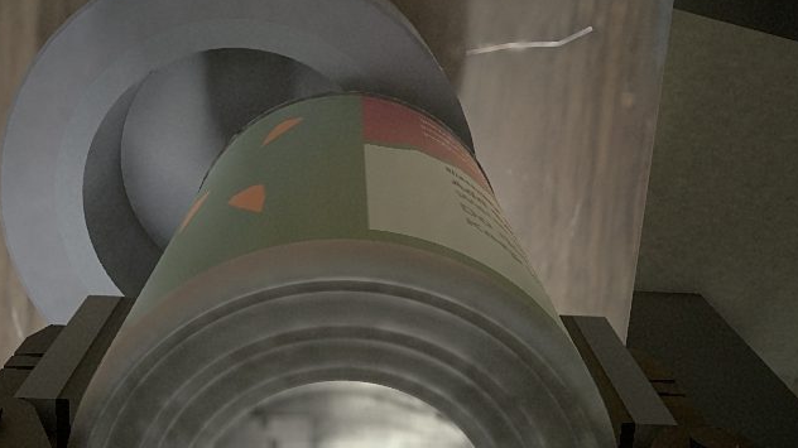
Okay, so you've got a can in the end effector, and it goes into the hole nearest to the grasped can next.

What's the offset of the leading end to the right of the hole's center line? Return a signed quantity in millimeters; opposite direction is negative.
24.4
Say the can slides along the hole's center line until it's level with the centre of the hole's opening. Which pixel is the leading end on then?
(346, 235)
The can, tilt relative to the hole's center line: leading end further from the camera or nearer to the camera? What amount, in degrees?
Further, 0.4°
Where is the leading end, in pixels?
(346, 242)
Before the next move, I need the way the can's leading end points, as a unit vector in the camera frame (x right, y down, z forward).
[0.00, -0.25, 0.97]
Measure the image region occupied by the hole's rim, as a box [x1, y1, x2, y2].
[82, 48, 392, 345]
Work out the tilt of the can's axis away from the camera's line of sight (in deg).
18.4°
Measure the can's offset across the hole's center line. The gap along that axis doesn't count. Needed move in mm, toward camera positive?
2.7 mm
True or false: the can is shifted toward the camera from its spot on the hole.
False
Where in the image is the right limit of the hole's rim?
(390, 231)
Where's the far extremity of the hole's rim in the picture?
(213, 343)
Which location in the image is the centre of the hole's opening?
(238, 203)
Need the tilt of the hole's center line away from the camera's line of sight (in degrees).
17.6°
